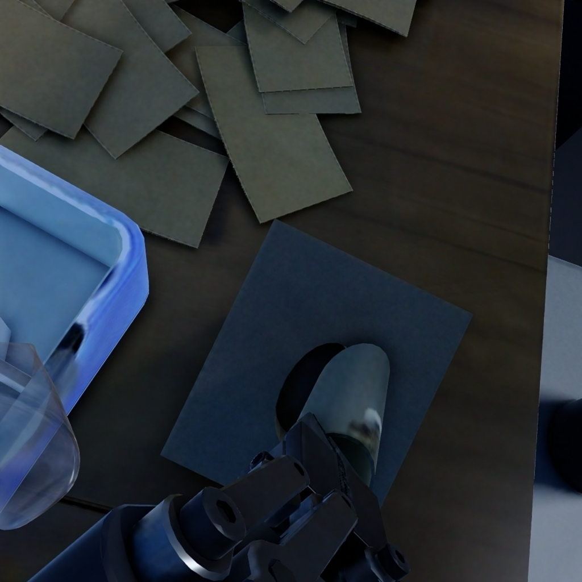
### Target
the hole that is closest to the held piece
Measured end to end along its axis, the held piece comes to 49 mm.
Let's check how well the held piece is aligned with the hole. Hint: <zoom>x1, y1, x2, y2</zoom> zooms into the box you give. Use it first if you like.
<zoom>210, 230, 470, 490</zoom>
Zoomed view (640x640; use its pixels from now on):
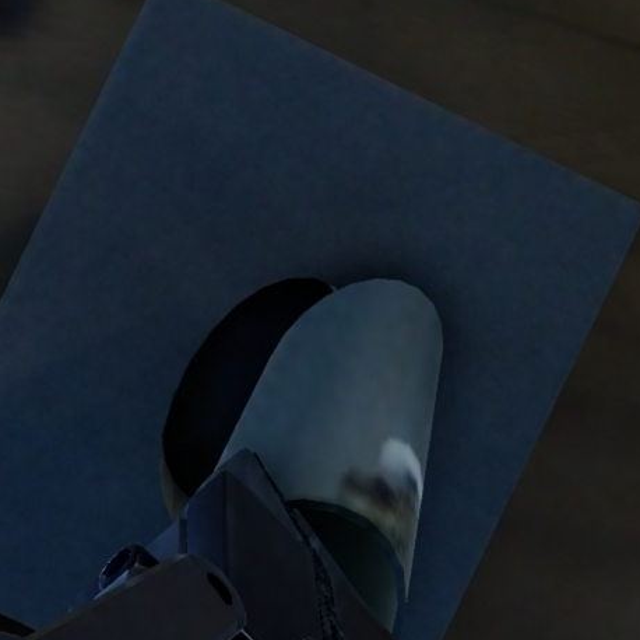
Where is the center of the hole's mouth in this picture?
(261, 412)
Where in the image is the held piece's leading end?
(349, 373)
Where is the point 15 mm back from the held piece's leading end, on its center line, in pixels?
(328, 442)
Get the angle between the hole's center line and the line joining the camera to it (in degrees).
9.3
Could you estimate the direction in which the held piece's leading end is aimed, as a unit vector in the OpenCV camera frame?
[0.26, -0.48, 0.84]
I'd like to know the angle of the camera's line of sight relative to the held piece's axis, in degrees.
38.1
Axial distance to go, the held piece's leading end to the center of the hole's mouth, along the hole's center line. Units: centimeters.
Hard to tell from nearly end-on: probably 0.40 to 2.90 cm. A side view would settle it.
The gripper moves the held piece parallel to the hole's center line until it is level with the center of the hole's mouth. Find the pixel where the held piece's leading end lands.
(341, 363)
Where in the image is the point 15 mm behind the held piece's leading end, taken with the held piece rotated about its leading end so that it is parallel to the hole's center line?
(361, 389)
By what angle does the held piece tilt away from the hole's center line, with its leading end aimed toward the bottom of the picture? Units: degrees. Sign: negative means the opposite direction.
-29.0
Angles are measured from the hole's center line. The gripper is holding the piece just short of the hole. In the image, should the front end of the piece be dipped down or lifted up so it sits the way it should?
down
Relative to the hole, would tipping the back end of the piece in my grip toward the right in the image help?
Yes
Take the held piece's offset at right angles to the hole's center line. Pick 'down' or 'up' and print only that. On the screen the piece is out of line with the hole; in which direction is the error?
up
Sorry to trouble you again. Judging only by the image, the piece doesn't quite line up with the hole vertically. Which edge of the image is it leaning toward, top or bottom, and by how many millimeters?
Top, 7.1 mm
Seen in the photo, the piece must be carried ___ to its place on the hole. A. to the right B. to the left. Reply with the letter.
B
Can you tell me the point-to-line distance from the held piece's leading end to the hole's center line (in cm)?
1.35
